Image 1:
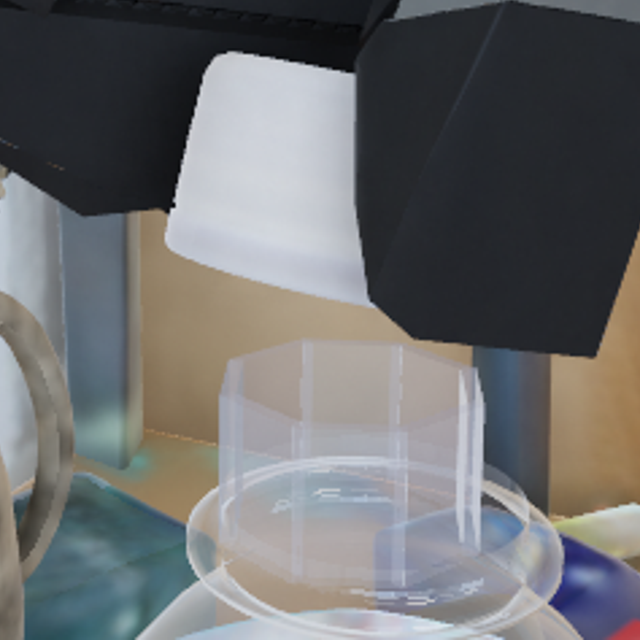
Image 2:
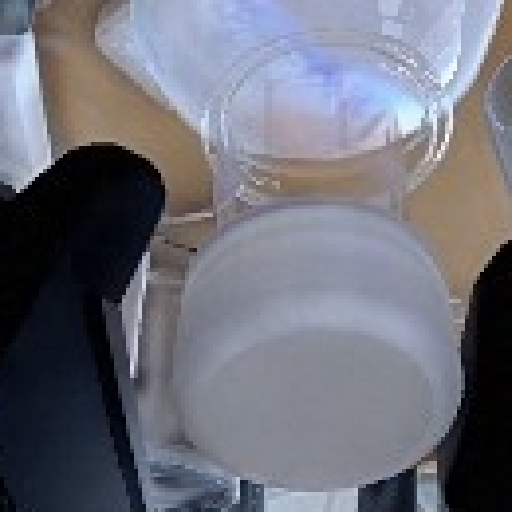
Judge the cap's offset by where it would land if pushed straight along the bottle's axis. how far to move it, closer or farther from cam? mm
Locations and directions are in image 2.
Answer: closer, 2.5 mm
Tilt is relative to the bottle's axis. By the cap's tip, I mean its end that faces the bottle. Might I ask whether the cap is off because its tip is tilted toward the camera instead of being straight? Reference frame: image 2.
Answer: No
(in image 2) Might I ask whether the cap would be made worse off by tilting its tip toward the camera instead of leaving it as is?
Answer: No
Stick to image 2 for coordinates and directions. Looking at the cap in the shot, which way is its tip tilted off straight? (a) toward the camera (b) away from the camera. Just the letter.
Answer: b
